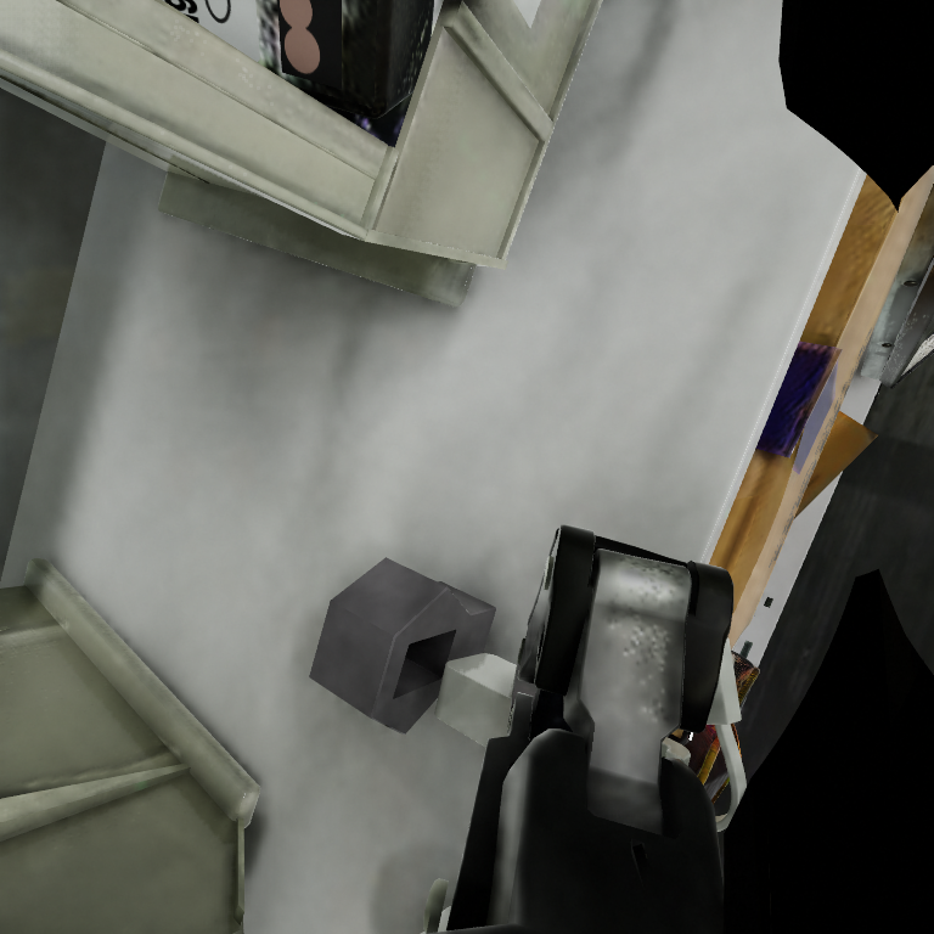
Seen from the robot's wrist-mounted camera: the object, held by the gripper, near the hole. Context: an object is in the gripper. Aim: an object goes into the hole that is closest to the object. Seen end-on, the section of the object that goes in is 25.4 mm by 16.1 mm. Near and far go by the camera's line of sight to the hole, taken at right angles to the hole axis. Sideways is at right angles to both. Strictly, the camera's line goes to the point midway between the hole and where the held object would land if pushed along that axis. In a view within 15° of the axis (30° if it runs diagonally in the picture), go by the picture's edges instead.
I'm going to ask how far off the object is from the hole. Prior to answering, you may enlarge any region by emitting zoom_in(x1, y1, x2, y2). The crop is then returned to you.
zoom_in(360, 590, 550, 780)
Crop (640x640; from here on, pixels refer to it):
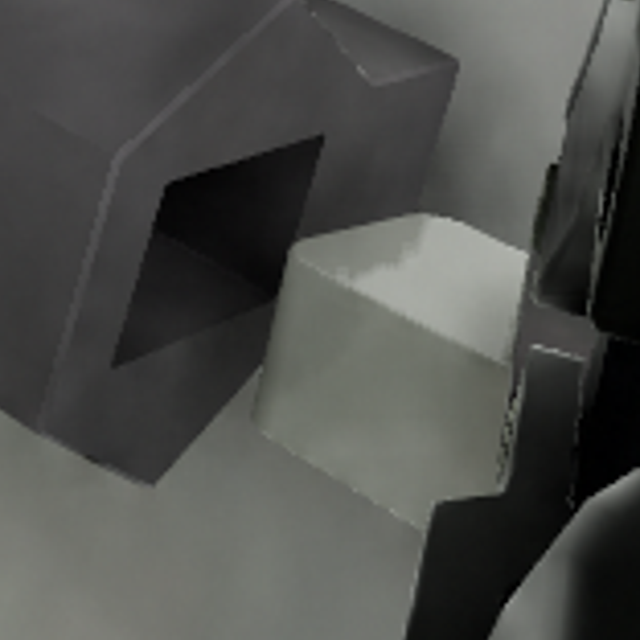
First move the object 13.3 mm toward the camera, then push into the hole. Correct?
Not yet. Swing the object's tail end 9° away from the camera, pivoting on its leading end. Then make that move, and push it straight in.
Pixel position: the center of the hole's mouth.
(224, 244)
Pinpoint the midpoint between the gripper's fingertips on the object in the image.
(602, 407)
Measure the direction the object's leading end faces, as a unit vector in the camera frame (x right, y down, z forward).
[-0.76, -0.19, 0.62]
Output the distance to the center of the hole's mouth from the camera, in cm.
19.2 cm
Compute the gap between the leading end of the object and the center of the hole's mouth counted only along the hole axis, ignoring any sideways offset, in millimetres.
6.7
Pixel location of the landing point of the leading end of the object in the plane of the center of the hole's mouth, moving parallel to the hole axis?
(278, 274)
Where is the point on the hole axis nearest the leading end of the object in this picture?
(283, 278)
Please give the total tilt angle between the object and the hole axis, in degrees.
9
